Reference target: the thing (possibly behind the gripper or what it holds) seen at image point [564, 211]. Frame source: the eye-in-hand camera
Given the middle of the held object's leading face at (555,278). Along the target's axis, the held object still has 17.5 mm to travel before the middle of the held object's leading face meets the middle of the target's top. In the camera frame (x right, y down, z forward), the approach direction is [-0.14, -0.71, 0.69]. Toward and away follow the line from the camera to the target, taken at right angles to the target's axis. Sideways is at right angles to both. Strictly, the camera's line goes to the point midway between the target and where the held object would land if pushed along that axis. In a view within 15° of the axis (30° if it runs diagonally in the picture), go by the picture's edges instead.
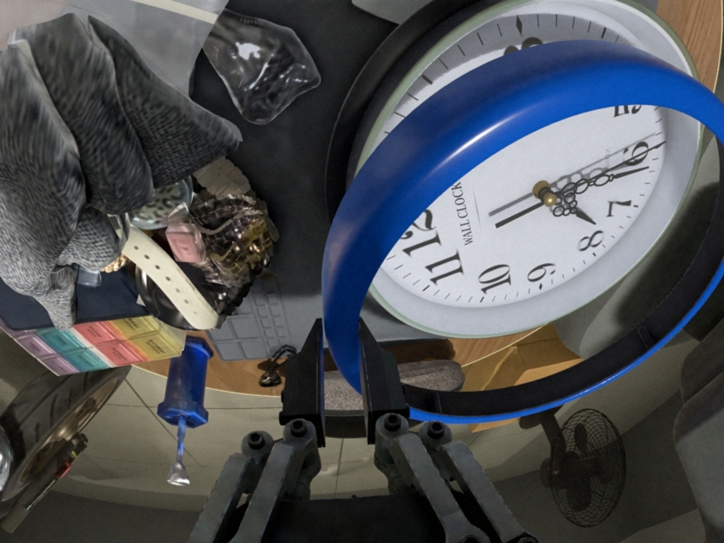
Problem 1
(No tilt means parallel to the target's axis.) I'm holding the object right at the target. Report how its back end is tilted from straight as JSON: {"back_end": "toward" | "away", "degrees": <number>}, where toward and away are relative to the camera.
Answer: {"back_end": "toward", "degrees": 4}

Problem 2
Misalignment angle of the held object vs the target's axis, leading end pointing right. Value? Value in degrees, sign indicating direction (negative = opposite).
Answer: 2

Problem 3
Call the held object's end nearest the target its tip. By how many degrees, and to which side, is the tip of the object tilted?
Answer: 2° to the right

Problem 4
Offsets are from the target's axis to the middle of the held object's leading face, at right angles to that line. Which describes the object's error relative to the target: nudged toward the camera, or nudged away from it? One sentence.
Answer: It's nudged away from the camera.

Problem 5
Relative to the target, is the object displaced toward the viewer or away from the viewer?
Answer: Away from the viewer
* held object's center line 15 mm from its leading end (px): (567,298)
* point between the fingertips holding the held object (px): (338,320)
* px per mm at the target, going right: 1.8
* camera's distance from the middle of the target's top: 20.3 cm
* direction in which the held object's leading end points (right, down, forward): [-0.07, -0.69, 0.72]
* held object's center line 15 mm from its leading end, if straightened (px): (568,299)
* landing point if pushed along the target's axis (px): (541,255)
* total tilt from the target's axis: 4°
